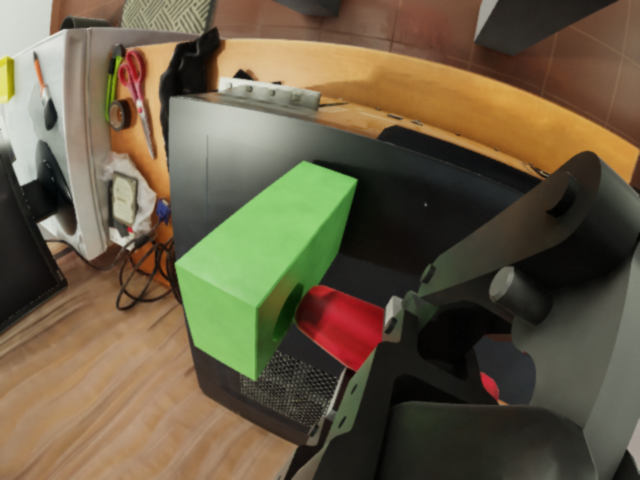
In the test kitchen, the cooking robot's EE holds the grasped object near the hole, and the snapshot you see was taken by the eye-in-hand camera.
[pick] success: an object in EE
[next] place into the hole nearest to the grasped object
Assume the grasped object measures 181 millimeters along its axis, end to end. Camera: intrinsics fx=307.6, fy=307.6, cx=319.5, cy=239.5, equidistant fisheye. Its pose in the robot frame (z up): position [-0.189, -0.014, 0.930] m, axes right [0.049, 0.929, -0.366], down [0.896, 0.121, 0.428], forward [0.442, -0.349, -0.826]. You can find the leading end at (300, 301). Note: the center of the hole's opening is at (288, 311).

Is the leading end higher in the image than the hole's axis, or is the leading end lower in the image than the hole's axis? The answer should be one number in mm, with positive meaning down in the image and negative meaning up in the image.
-6.1

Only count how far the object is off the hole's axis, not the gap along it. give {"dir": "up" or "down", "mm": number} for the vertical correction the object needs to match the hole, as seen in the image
{"dir": "down", "mm": 6.1}

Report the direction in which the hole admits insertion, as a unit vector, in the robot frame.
[-0.28, -0.96, 0.00]

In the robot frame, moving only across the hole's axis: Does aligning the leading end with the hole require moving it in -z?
no

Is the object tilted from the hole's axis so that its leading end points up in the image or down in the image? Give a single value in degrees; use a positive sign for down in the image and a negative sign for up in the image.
-6

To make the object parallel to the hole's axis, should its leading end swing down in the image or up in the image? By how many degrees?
down, 6°

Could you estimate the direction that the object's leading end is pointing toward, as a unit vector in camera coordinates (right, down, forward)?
[-0.86, -0.49, 0.13]

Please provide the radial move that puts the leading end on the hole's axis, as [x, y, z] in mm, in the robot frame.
[4.7, -1.4, 3.7]

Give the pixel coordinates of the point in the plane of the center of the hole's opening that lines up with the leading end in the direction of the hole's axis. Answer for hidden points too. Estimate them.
(294, 298)

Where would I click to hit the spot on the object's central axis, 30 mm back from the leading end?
(363, 337)

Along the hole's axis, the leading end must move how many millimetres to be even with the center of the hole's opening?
2.9 mm

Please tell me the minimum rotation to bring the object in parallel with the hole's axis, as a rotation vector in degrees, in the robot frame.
[0, 0, 9]

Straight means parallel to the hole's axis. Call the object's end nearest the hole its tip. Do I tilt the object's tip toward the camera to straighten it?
No.

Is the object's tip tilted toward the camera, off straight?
Yes.
